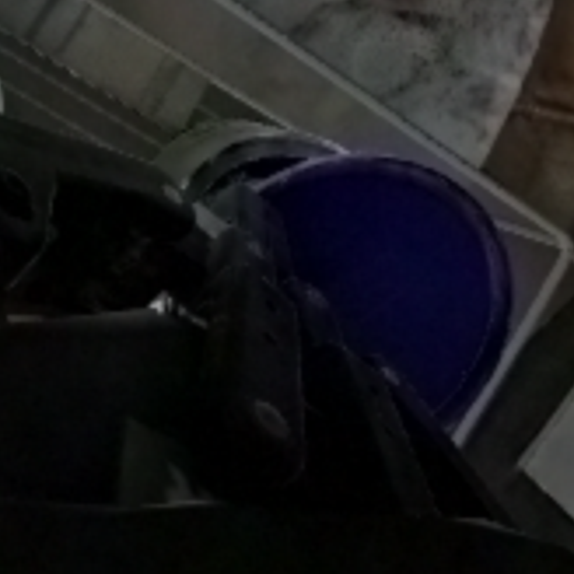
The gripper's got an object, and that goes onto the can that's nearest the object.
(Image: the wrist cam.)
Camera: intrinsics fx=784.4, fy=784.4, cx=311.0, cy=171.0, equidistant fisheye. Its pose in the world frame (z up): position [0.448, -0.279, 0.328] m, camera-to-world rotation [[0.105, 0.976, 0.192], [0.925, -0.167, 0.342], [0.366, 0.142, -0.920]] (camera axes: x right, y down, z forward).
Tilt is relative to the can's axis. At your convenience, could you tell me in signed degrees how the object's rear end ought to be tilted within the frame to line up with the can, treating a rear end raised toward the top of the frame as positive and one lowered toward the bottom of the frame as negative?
+6°

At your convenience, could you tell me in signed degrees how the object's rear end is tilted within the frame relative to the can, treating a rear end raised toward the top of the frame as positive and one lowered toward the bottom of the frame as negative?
-6°

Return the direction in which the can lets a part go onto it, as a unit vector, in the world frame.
[0.00, 0.00, -1.00]

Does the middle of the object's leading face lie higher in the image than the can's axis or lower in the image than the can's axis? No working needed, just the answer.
higher

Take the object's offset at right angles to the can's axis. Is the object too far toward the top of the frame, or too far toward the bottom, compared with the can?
Too far toward the top

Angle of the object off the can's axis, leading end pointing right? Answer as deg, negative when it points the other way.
7

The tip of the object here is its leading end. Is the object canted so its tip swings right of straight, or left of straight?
Right

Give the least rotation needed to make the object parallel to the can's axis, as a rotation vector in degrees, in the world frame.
[-8, -5, 0]

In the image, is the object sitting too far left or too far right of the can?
Left

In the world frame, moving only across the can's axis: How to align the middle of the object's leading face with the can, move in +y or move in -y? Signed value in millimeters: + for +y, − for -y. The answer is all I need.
7.3

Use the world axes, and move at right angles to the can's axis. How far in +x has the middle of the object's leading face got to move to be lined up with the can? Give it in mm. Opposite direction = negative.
4.2

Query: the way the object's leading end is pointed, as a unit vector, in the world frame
[-0.08, 0.14, -0.99]
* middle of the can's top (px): (281, 259)
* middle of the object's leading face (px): (344, 317)
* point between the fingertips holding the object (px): (230, 224)
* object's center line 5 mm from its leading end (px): (350, 325)
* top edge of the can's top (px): (280, 130)
